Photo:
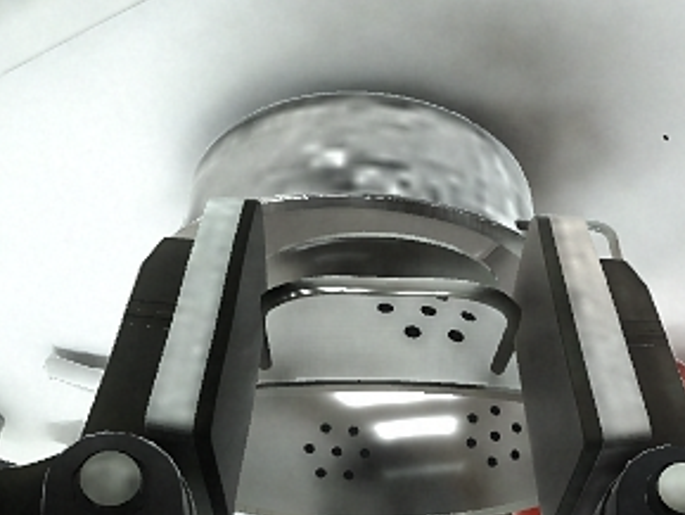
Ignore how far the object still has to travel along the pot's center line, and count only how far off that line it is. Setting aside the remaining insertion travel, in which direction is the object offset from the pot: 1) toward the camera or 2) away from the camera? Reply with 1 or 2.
1
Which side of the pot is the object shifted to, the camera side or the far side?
The camera side, 16 mm.
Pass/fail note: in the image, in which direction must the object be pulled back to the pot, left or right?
Left
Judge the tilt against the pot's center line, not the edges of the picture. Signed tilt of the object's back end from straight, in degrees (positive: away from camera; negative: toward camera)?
+2°
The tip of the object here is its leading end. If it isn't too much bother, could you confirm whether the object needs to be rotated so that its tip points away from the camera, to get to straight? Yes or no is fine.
Yes
